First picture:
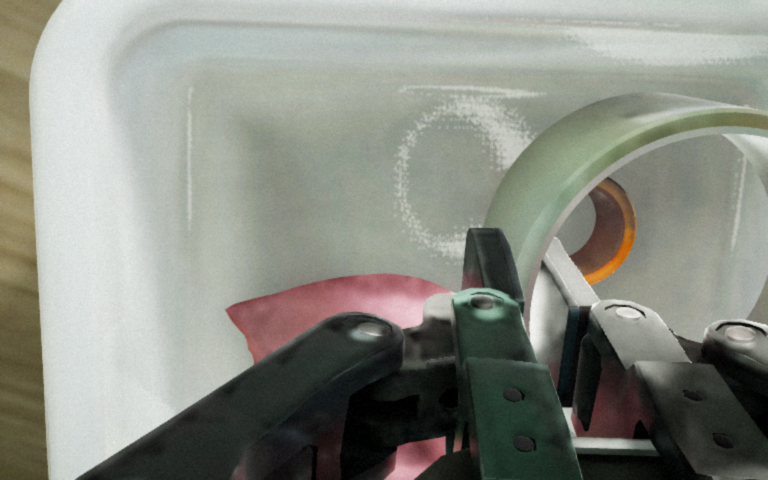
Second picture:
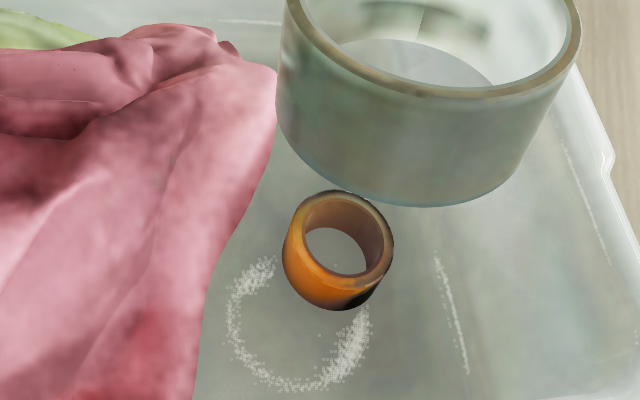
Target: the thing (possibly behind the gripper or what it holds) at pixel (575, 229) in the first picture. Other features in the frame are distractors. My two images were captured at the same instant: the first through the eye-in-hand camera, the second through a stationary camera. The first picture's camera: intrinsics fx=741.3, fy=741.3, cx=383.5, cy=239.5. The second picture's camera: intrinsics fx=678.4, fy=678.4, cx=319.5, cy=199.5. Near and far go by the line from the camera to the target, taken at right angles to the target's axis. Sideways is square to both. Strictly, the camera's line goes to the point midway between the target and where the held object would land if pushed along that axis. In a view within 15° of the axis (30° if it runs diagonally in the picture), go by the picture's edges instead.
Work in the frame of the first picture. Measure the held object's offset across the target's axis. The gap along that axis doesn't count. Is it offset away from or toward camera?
Toward
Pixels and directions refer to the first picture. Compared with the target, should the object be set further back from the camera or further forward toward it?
Further back
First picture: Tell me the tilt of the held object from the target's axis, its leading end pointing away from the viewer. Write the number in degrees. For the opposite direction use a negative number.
4
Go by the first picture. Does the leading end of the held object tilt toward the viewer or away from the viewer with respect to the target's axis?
Away
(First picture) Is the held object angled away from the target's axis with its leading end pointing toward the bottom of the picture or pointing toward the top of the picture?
Up
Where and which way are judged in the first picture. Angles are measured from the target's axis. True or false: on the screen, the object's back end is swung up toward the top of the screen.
False
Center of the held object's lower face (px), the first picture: (634, 255)
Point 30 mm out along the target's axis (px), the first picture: (609, 245)
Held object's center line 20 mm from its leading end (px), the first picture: (661, 278)
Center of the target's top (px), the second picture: (344, 236)
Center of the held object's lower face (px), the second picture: (402, 110)
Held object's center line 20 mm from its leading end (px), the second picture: (415, 65)
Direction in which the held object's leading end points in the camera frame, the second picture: [-0.11, 0.61, 0.79]
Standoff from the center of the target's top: 70 mm
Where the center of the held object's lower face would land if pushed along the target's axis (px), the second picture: (351, 213)
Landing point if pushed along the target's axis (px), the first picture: (547, 214)
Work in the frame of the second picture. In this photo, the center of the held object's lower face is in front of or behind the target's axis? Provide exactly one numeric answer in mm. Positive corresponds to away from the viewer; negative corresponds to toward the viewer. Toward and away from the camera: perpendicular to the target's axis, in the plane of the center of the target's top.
12
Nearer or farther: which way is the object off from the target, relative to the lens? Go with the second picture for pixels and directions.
Farther
